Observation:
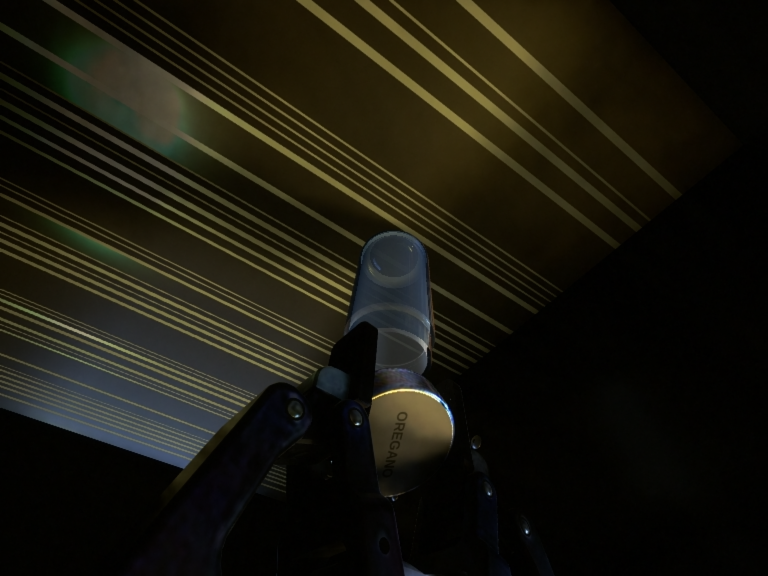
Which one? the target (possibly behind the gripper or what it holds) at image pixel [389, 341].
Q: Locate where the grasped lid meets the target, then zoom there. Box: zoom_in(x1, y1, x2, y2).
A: zoom_in(280, 290, 560, 570)
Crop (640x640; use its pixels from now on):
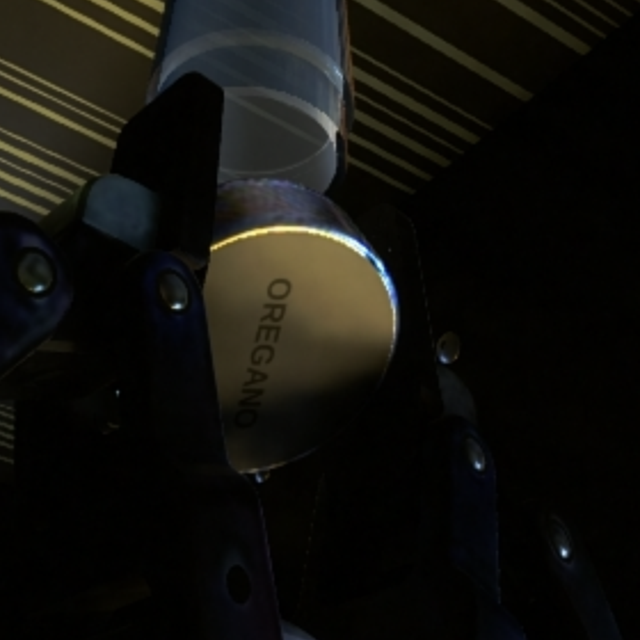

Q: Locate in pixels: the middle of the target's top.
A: [249, 118]

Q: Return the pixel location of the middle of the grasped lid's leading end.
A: [241, 299]

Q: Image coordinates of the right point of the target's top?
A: [352, 124]

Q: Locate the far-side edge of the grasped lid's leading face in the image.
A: [249, 409]

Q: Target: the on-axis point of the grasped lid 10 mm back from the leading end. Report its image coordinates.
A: [258, 338]

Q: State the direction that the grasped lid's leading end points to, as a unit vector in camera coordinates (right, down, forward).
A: [-0.26, -0.26, 0.93]

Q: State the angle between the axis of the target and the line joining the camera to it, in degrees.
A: 44 degrees

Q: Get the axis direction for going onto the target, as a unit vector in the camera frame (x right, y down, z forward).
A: [0.05, -0.58, 0.81]

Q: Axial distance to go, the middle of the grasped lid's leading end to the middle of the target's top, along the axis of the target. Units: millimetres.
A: 42.2 mm

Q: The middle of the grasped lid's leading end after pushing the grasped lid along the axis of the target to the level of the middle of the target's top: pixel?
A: [251, 118]

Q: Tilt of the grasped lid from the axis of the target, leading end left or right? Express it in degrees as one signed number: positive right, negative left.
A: -17

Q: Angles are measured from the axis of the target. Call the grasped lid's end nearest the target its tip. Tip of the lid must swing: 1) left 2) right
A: 2

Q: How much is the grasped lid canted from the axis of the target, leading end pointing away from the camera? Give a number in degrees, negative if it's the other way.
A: 21

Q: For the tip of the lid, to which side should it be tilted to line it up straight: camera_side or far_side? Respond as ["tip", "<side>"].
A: ["tip", "camera_side"]
